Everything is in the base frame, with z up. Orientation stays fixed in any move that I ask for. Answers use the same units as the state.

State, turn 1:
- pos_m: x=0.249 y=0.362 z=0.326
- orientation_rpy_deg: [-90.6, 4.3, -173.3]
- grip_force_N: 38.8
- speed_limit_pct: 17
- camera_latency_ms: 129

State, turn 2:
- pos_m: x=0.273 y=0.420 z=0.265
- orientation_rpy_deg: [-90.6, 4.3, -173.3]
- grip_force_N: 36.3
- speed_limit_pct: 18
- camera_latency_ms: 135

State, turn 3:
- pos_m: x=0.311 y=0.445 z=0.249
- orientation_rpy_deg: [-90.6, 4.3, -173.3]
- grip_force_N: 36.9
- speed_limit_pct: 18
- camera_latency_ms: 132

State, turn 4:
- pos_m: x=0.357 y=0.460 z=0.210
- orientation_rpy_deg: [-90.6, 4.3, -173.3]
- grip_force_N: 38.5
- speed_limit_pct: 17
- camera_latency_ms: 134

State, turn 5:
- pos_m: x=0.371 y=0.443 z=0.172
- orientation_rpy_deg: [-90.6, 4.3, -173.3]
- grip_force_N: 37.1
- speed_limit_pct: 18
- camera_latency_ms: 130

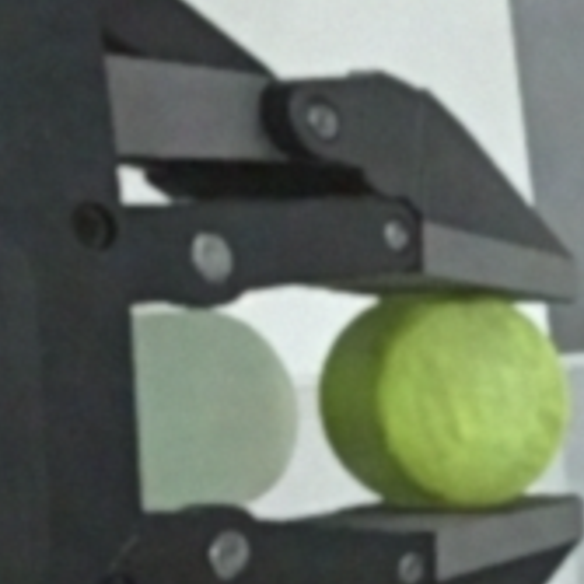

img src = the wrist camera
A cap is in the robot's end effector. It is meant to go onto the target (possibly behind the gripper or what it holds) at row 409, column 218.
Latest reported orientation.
[-90.6, 4.3, -173.3]
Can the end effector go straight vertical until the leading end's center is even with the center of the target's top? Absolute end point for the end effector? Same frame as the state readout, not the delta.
x=0.371 y=0.443 z=0.154
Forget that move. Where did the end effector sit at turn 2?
x=0.273 y=0.420 z=0.265
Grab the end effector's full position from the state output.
x=0.371 y=0.443 z=0.172
